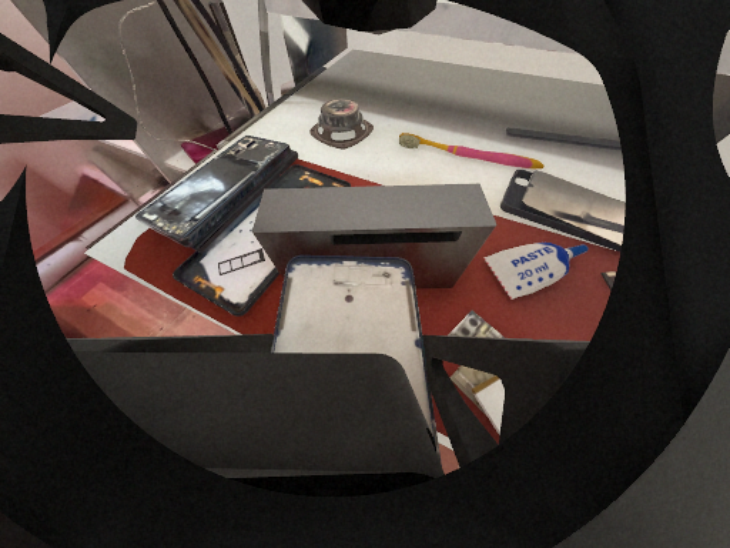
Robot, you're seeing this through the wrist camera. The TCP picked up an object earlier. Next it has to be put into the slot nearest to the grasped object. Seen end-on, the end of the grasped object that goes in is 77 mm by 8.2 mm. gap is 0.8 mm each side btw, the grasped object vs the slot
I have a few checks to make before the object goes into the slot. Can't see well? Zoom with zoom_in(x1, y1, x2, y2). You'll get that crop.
zoom_in(200, 120, 510, 430)
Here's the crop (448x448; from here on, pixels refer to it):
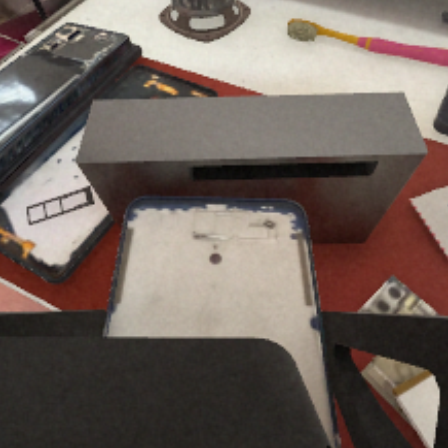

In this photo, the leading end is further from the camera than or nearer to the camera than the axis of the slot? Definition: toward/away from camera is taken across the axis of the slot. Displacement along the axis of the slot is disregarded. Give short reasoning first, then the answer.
Leading end at [217, 201], slot at [281, 171]
Gap along the axis ≈ 6.3 mm
Pushed straight in, it lands at [217, 190]
Its miss has a component of 15.4 px further from the camera
Scale that way ≈ 1.4 px/mm
Offset = 15.4 / 1.4 = 11.0 mm
So: further

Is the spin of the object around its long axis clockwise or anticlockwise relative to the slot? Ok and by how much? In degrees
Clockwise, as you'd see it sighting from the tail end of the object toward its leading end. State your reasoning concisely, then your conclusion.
Across its leading end, its midline runs from [138, 199] to [294, 203]
Matched to the slot, that would run from [140, 203] to [295, 199]
So it's rolled about 5° clockwise
So: clockwise, 5 deg
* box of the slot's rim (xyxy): [187, 161, 379, 181]
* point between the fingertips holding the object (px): [215, 328]
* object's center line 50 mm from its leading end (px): [216, 314]
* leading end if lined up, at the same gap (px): [283, 183]
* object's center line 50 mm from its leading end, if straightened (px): [216, 315]
